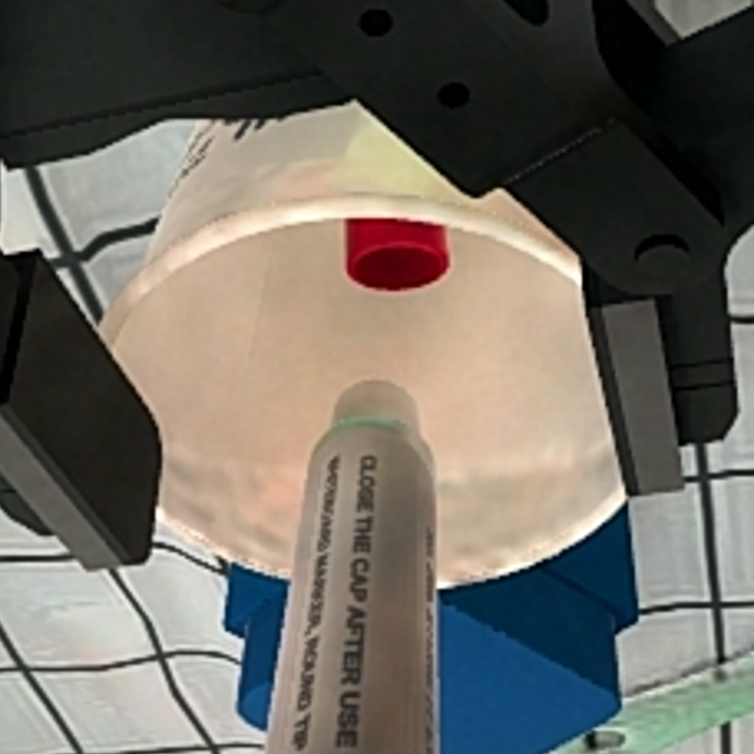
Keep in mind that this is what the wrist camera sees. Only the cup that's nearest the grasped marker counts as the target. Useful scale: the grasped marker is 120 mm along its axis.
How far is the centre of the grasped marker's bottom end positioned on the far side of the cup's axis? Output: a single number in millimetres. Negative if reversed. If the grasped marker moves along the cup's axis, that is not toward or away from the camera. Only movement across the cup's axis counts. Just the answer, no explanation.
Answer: -4.7

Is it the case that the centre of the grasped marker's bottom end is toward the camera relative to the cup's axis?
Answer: Yes

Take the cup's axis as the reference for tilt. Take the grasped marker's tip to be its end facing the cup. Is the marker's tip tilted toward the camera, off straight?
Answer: No.
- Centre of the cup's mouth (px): (374, 424)
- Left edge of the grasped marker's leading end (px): (331, 415)
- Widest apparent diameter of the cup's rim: 539 px
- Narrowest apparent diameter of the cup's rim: 363 px
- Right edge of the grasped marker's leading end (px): (420, 420)
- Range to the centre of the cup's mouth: 19.1 cm
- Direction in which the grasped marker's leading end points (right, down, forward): [0.03, -0.43, 0.90]
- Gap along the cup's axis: 3.1 mm
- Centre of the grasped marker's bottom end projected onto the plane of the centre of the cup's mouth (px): (377, 400)
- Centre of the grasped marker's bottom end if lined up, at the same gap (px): (373, 442)
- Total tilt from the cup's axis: 20°
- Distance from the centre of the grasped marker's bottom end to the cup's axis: 4.7 mm
